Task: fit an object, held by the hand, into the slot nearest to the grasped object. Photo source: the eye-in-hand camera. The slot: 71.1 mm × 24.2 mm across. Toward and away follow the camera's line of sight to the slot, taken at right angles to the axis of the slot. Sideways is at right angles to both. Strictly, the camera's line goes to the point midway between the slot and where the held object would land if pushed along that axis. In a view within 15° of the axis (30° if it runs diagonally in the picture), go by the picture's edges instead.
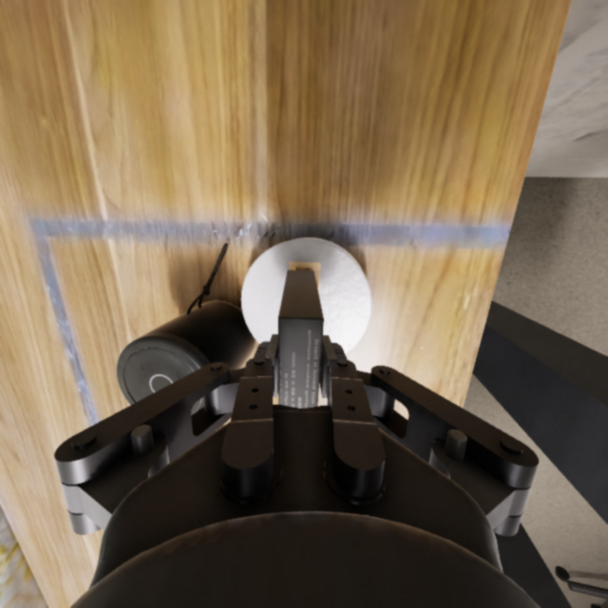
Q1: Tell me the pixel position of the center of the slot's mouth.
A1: (304, 307)

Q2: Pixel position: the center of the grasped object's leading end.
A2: (299, 308)

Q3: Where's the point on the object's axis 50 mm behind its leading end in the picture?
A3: (299, 337)

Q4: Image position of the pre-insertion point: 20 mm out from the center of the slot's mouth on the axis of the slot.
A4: (300, 314)

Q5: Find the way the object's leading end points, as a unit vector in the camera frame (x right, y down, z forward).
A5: [-0.01, -0.38, 0.93]

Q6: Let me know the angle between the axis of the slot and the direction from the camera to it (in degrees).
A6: 20°

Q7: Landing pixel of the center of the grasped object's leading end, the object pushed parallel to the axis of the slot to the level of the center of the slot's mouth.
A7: (300, 306)

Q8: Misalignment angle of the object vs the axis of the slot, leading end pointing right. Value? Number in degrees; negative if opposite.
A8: -11

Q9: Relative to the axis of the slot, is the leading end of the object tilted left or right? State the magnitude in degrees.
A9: Left, 11°
